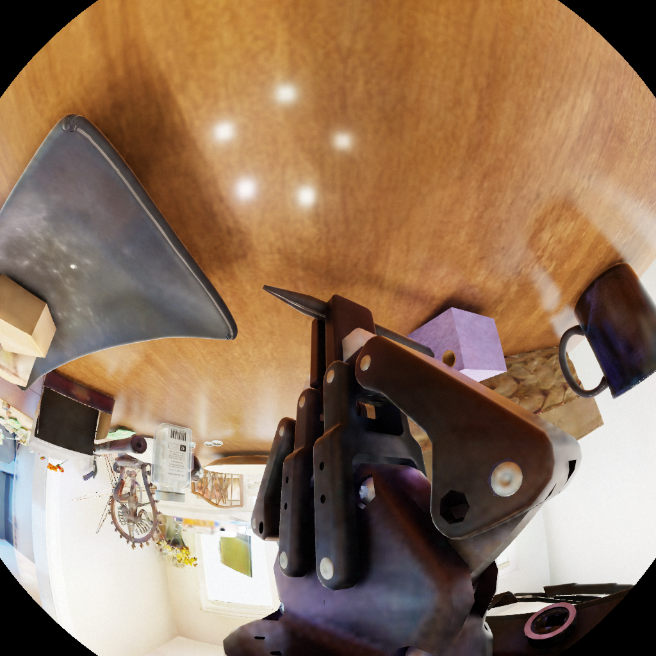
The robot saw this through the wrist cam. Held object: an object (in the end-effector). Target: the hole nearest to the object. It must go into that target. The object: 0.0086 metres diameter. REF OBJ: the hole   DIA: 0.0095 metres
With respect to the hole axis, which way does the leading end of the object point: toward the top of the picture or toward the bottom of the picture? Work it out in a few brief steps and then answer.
Leading end at x=431, y=356
50 mm back along its center line: x=363, y=327
If it were straight, that would be at x=356, y=348
The difference has a component of 21.4 px toward the top of the picture
At about 2.06 px/mm, that's 21.4 / 2.06 = 10.4 mm
Its tail end leans asin(10.4 / 50) = 12° that way, so its leading end points toward the bottom of the picture
Answer: Down
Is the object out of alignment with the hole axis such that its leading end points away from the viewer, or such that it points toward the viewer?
Away
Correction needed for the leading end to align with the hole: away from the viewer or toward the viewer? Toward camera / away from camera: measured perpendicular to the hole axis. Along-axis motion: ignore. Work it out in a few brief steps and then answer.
Leading end at x=431, y=356, hole at x=448, y=359
Gap along the axis ≈ 8.1 mm
Pushed straight in, it lands at x=440, y=357
Its miss has a component of 8.2 px away from the viewer
Scale that way ≈ 1.19 px/mm
Offset = 8.2 / 1.19 = 6.9 mm
Answer: Toward
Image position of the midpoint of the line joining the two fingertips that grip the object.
x=341, y=315
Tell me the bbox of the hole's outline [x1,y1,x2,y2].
[443, 351, 454, 367]
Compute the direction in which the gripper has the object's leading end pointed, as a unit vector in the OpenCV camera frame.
[0.86, 0.33, 0.40]
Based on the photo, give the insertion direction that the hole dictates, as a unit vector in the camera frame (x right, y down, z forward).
[0.92, 0.13, 0.37]
